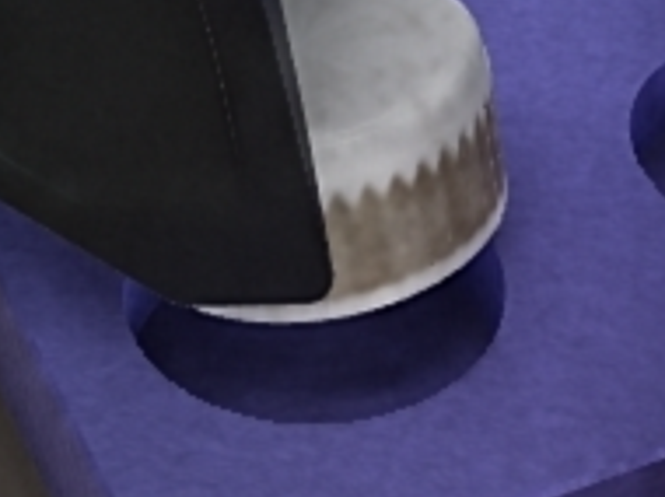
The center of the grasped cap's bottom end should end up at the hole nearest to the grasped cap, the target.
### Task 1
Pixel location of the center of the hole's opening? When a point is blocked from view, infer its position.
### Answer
(316, 285)
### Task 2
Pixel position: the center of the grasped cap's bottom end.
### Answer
(320, 210)
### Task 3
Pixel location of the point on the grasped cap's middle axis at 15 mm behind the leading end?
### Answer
(292, 50)
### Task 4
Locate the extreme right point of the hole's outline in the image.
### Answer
(505, 284)
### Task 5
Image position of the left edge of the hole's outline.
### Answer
(123, 286)
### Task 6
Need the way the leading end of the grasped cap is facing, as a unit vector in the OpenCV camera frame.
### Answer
[0.09, 0.84, 0.53]
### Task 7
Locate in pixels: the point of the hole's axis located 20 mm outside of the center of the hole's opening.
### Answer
(316, 92)
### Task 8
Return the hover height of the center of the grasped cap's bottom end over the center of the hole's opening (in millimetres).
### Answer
5.9 mm
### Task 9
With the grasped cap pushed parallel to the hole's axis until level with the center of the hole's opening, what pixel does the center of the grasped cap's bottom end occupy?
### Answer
(320, 264)
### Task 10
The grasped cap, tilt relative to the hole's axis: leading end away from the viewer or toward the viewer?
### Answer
Toward
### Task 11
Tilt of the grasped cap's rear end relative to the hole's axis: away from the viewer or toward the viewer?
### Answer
Away
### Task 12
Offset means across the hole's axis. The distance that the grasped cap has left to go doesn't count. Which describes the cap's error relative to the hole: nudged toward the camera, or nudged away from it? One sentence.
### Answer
It's nudged away from the camera.
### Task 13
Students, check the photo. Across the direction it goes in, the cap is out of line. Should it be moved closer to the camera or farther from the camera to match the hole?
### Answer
Closer
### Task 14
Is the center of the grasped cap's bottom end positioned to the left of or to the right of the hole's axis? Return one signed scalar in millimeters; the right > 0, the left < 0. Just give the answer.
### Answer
+0.4
